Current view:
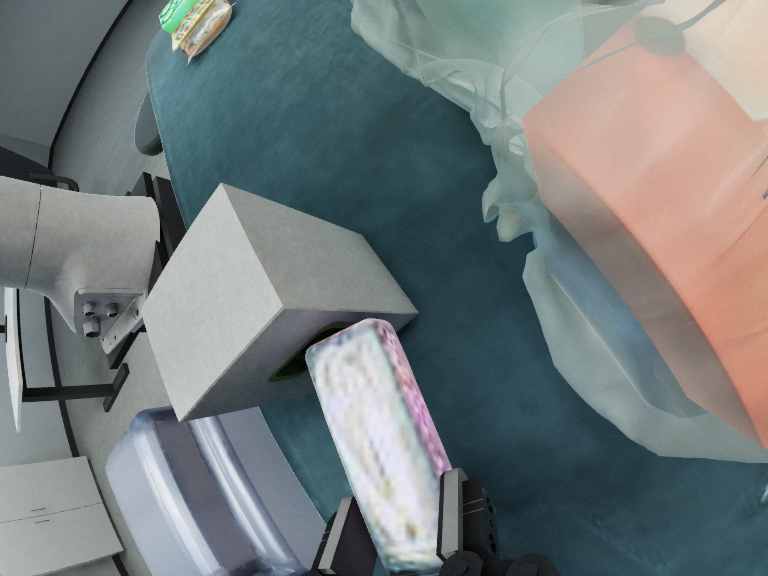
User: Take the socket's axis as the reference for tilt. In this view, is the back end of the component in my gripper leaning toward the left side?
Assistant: Yes
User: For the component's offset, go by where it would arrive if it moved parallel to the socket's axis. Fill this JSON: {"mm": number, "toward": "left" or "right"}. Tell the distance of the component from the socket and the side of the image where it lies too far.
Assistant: {"mm": 16.5, "toward": "right"}
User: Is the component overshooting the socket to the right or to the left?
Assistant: right
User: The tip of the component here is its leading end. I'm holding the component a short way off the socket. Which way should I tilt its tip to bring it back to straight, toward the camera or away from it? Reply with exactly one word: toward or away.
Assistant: away
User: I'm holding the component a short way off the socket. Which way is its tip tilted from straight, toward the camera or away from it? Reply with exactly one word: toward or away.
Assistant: toward
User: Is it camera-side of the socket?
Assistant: Yes.
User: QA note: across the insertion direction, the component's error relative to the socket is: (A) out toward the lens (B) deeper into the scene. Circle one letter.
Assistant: A
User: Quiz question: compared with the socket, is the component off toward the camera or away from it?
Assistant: Toward it
